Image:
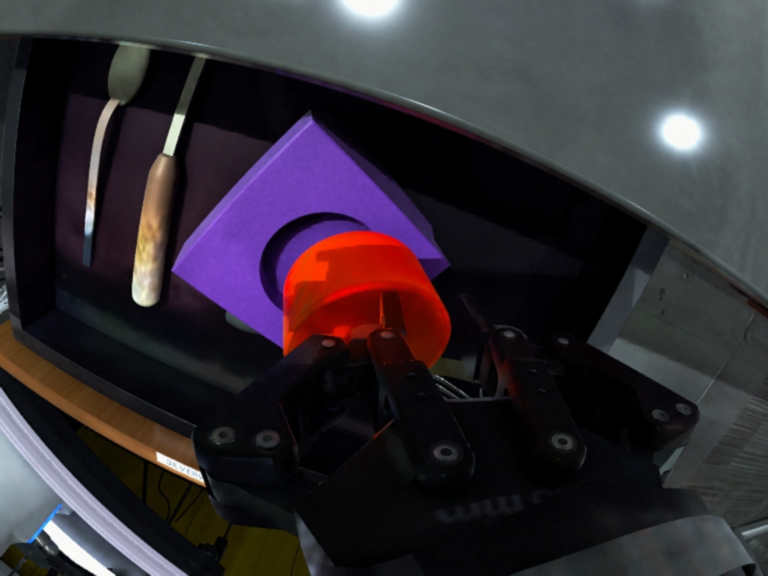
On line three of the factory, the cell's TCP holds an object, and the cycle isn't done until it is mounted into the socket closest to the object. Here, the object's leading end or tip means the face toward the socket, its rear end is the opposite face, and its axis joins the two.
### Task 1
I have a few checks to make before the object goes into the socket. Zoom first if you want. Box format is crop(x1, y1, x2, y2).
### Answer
crop(190, 90, 500, 400)
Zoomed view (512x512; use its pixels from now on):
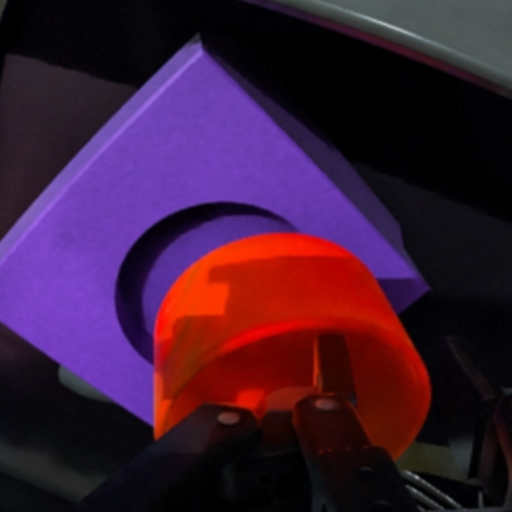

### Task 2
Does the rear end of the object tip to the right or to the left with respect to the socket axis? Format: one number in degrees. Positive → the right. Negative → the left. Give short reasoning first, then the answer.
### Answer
Leading end at x=269, y=326
20 mm back along its center line: x=284, y=383
If it were straight, that would be at x=281, y=375
The difference has a component of 1.9 px to the right
At about 4.46 px/mm, that's 1.9 / 4.46 = 0.4 mm
Its rear end leans asin(0.4 / 20) = 1° that way, so its leading end points to the left
So: 1

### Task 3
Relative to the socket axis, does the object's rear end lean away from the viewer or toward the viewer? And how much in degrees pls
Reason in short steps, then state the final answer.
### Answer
If it were straight, the object would be seen about 35° from end-on
It's seen about 42° from end-on
Its rear end leans 42 - 35 = 7° away from the viewer, so its leading end points toward the viewer
So: away, 7 degrees

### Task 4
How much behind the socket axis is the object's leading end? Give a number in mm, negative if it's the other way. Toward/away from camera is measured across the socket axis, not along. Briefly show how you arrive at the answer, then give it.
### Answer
Leading end at x=269, y=326, socket at x=220, y=300
Gap along the axis ≈ 24.4 mm
Pushed straight in, it lands at x=257, y=277
Its miss has a component of 15.6 px toward the viewer
Scale that way ≈ 3.06 px/mm
Offset = 15.6 / 3.06 = 5.1 mm
So: -5.1
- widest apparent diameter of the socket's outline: 211 px
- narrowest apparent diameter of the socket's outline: 180 px
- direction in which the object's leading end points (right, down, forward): [-0.23, -0.65, 0.73]
